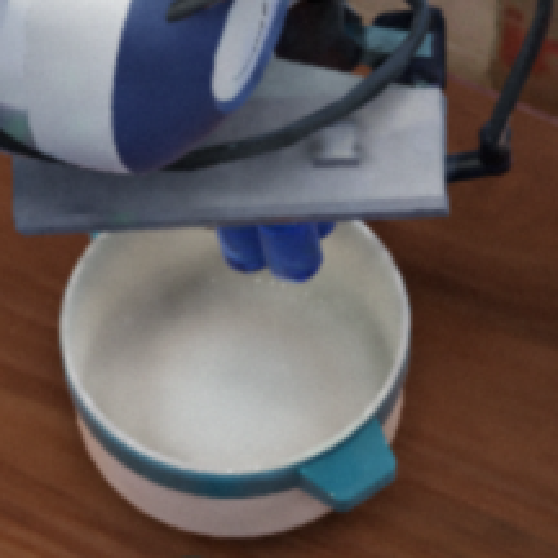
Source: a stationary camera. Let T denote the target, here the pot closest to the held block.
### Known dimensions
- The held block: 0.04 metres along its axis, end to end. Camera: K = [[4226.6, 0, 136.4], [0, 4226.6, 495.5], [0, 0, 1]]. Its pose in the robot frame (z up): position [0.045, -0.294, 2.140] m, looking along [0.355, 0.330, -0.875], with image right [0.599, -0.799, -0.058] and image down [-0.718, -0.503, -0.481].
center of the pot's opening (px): (234, 320)
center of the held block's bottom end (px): (279, 233)
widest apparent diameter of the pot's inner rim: 334 px
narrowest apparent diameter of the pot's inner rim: 283 px
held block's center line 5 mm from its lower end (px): (278, 226)
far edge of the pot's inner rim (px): (225, 180)
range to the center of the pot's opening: 150.9 cm
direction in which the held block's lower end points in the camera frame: [0.15, 0.42, 0.90]
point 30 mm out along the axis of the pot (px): (231, 276)
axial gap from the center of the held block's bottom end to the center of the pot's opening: 18.6 mm
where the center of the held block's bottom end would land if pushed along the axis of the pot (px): (281, 261)
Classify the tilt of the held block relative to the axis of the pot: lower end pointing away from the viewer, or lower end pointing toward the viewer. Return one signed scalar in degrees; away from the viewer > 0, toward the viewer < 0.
3.6
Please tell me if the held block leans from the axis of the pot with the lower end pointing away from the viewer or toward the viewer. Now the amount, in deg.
3.6 degrees away
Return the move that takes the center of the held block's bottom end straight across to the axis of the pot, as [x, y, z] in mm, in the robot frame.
[-29.8, -1.0, 0.0]
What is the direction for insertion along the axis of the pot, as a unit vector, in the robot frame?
[0.00, 0.00, -1.00]
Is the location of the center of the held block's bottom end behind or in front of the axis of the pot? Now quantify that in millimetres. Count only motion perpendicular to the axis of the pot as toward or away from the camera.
23.8 mm behind
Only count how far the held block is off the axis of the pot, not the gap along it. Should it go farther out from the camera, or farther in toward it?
Farther in toward the camera, 23.8 mm.
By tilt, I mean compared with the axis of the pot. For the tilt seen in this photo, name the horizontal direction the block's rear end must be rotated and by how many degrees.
Right, 5.3°
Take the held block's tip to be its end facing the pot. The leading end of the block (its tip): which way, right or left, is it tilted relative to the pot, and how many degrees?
Right, 5.3°
